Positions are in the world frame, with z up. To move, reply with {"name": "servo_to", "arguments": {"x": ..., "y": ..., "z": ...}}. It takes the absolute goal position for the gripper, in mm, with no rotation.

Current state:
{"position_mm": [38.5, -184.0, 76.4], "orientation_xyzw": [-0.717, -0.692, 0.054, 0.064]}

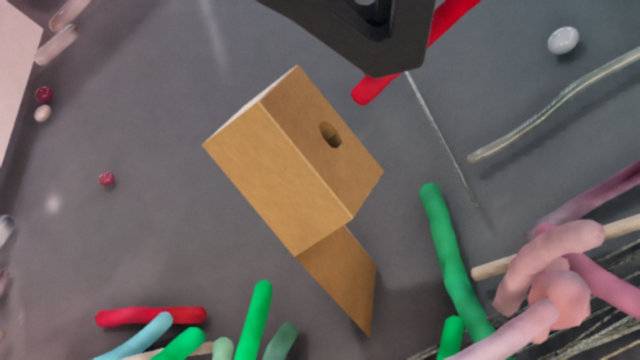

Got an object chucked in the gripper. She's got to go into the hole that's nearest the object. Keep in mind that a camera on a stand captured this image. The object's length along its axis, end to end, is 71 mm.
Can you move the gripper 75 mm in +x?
{"name": "servo_to", "arguments": {"x": 113.5, "y": -184.0, "z": 76.4}}
